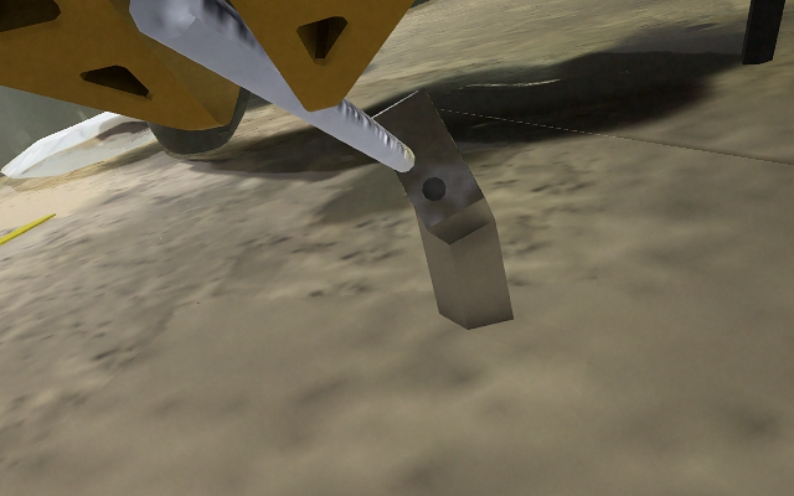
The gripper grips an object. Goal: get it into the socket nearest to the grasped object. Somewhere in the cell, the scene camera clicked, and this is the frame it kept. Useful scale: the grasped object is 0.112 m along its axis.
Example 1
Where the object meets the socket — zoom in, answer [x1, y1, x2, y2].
[330, 110, 460, 240]
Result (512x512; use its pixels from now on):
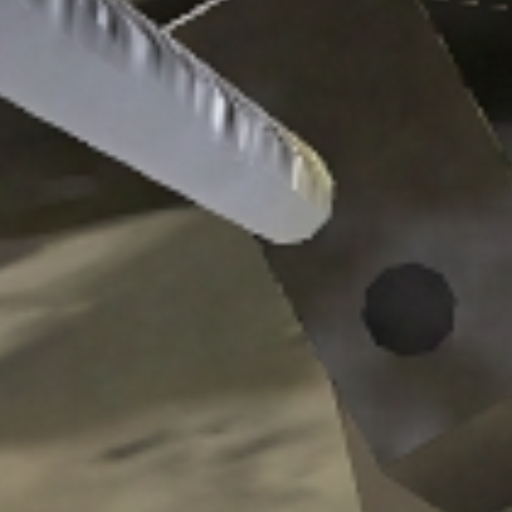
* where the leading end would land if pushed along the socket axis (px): [366, 280]
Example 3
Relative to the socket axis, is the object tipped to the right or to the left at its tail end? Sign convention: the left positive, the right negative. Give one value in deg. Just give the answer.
0
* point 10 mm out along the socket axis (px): [389, 287]
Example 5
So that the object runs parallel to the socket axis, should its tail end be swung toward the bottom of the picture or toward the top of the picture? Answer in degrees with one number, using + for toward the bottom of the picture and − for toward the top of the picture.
-5
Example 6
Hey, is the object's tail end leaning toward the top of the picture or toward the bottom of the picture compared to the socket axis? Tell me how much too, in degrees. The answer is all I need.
down, 5°
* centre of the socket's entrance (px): [409, 309]
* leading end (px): [285, 194]
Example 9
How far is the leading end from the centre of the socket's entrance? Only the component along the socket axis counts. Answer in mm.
Unclear when looking along the axis: roughly 19 to 40 mm. A side view would settle it.
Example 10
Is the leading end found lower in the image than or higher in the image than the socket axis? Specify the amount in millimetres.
higher, 2 mm
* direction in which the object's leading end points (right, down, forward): [0.18, -0.01, 0.98]
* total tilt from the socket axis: 5°
